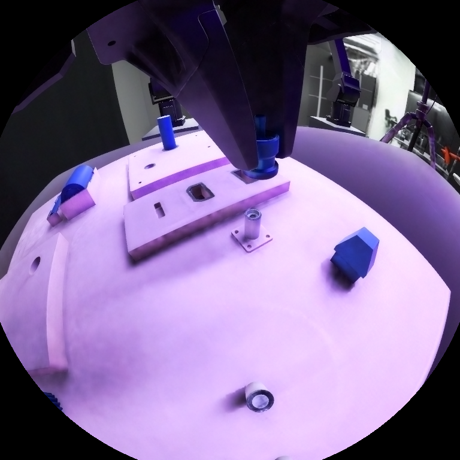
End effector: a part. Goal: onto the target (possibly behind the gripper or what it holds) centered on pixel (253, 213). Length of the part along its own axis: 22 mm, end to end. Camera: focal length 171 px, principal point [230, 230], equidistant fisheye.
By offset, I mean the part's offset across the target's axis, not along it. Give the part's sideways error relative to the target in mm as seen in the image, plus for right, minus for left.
+2.3 mm
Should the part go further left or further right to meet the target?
left
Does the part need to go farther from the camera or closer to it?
Farther from the camera, by 2.4 mm.
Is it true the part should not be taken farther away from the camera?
No
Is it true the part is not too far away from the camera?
Yes
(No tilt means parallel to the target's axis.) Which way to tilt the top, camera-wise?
Away from the camera.
